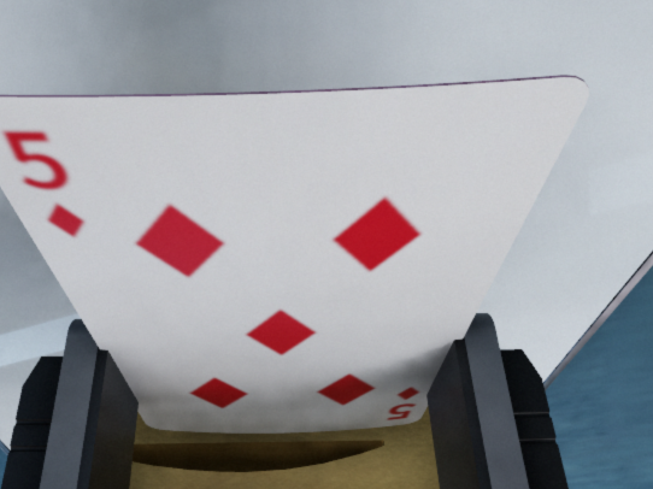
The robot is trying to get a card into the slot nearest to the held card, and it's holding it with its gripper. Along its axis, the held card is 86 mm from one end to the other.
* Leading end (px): (283, 428)
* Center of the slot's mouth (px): (244, 457)
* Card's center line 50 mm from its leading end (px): (280, 303)
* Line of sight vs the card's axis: 19°
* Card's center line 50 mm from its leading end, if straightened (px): (292, 284)
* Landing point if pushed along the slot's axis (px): (283, 443)

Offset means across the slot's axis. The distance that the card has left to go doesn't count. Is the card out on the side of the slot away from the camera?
Yes

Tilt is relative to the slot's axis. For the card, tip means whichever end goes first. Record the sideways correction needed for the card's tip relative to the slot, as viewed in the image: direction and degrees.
Left, 2°

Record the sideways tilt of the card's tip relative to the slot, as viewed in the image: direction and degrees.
Right, 2°

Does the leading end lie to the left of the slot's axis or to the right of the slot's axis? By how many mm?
Right, 8 mm

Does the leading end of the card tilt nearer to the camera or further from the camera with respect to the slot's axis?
Further

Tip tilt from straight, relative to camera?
3° away from the camera.
